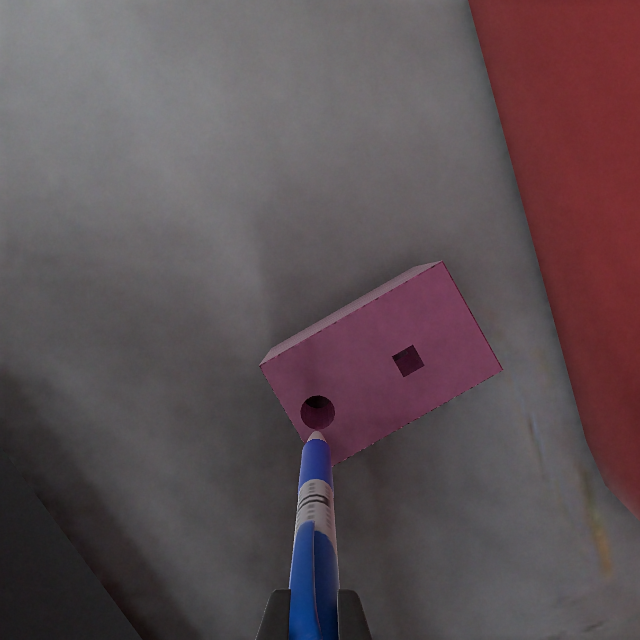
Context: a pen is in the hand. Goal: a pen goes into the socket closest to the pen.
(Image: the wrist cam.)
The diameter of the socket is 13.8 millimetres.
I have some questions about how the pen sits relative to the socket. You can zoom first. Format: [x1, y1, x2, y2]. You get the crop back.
[250, 380, 390, 520]
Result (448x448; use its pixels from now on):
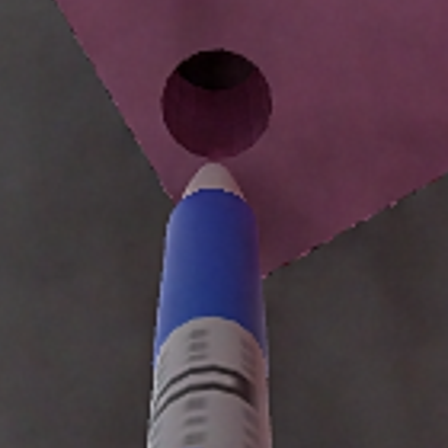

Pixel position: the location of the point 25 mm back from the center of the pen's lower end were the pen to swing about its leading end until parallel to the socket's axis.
x=214, y=243

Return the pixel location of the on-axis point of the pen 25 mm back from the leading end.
x=212, y=242

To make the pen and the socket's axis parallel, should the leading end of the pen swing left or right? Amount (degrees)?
0°

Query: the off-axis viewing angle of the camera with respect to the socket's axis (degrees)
13

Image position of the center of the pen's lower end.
x=213, y=179

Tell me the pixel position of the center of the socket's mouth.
x=216, y=104

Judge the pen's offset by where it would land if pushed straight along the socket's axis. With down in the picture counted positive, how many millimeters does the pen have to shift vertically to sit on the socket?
-9 mm

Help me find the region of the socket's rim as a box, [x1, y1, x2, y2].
[160, 48, 272, 159]

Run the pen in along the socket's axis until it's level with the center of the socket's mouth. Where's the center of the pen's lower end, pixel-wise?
x=213, y=173
